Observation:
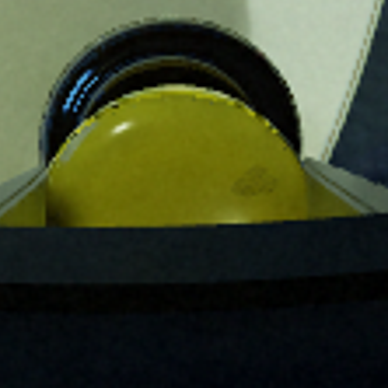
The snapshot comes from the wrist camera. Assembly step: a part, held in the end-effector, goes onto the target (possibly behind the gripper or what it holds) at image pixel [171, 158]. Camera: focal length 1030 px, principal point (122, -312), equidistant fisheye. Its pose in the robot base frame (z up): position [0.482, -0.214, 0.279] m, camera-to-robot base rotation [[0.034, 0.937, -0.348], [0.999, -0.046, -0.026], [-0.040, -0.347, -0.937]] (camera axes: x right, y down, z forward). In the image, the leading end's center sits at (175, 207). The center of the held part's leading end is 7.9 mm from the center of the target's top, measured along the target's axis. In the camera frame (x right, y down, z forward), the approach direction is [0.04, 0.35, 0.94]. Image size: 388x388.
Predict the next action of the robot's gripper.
Tilt the part's back end 4 deg up in the image, pivoting on its leading end. Move the part 7 mm up in the image. Then push it straight on.

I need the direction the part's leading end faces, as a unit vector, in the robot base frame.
[-0.07, 0.01, -1.00]

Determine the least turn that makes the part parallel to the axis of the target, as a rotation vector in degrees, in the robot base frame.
[0, -4, 0]
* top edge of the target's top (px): (171, 65)
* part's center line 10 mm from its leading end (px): (176, 222)
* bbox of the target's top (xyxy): [75, 66, 267, 249]
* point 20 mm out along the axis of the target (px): (172, 172)
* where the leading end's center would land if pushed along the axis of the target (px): (175, 200)
